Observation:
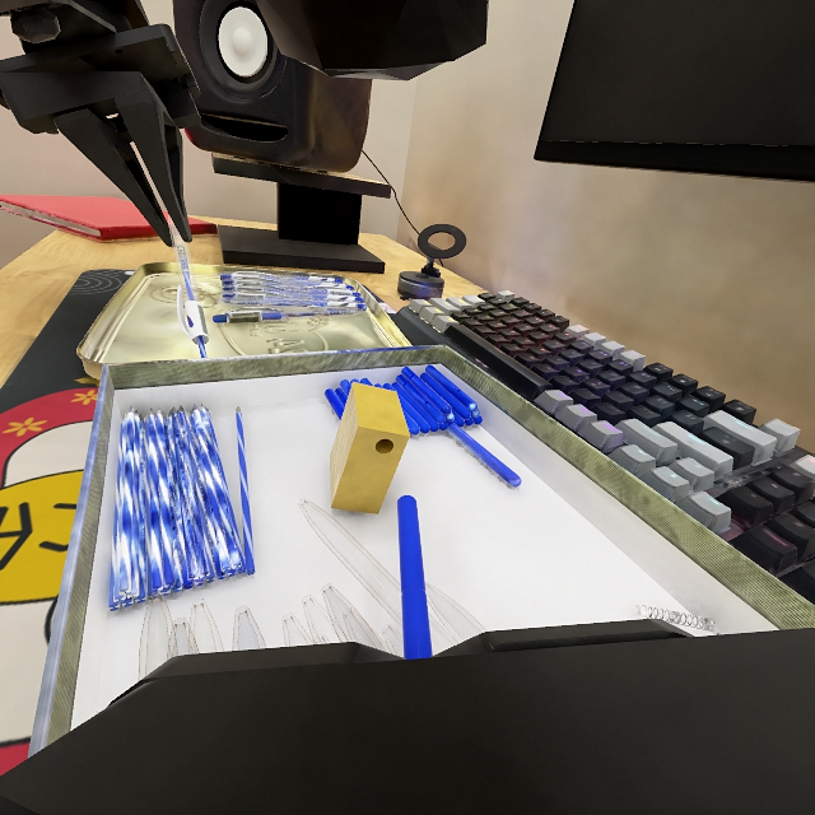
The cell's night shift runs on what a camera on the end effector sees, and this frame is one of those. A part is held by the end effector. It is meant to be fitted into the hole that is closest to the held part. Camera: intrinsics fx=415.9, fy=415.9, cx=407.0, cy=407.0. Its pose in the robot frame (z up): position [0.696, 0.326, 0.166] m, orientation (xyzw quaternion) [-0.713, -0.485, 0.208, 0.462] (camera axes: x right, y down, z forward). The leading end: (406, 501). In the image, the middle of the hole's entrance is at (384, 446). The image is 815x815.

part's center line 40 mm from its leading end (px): (415, 616)
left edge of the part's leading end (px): (396, 503)
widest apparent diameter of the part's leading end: 20 px
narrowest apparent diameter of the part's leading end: 15 px
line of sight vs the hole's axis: 37°
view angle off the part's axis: 44°
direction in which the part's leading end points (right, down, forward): [-0.05, -0.51, 0.86]
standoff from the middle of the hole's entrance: 34.6 mm
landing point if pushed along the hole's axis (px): (392, 441)
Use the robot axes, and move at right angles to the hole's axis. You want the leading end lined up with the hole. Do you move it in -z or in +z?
-z
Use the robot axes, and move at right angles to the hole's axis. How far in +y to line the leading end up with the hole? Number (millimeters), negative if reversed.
-2.6
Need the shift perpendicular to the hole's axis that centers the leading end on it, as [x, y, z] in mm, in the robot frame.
[-0.8, -2.6, -2.6]
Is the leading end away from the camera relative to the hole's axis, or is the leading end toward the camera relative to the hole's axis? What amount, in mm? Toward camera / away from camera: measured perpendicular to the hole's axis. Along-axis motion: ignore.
toward, 1.7 mm
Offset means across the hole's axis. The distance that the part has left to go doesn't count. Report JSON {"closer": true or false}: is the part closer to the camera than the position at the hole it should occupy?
{"closer": true}
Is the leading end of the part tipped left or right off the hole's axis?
right
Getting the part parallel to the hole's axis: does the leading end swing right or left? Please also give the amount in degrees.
left, 7°
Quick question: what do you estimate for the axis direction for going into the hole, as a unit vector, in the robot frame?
[-0.96, 0.29, 0.00]
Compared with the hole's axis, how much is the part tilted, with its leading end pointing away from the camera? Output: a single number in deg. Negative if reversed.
+1
